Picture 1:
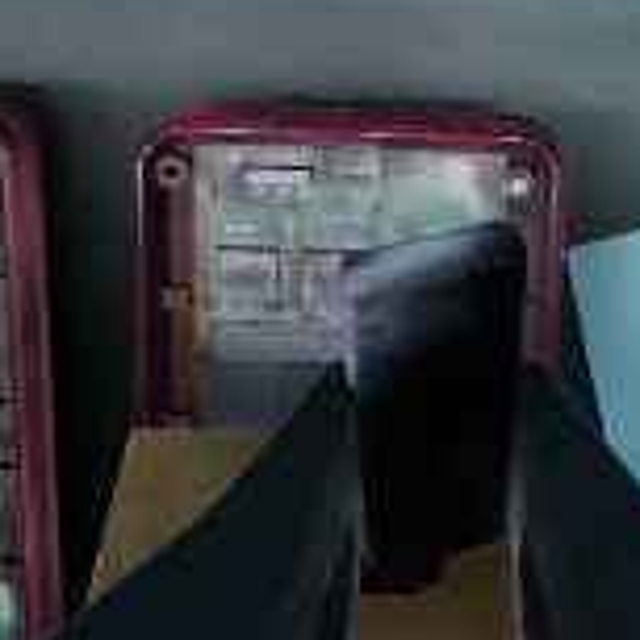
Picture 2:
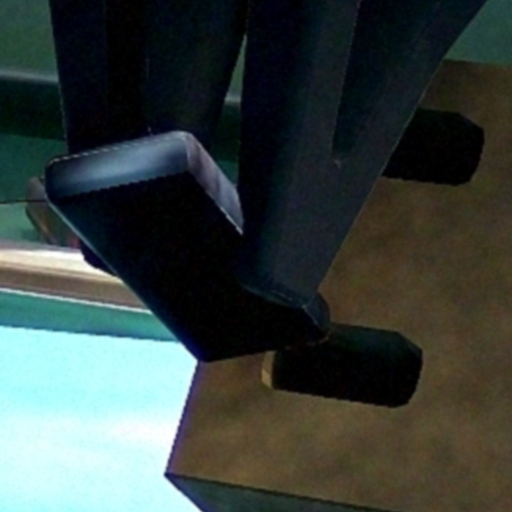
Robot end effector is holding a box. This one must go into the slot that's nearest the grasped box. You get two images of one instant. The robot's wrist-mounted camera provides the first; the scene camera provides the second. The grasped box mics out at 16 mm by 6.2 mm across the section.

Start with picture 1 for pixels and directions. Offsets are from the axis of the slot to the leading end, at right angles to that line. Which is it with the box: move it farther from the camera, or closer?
Move it farther from the camera, 0.8 mm.

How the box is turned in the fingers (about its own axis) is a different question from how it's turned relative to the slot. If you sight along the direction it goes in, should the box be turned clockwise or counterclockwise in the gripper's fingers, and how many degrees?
Clockwise, 19 degrees

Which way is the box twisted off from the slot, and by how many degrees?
Counterclockwise, 19°

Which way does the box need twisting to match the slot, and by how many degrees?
Clockwise, 19°

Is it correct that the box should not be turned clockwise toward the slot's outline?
No

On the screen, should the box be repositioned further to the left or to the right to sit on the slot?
It should be repositioned further to the left.
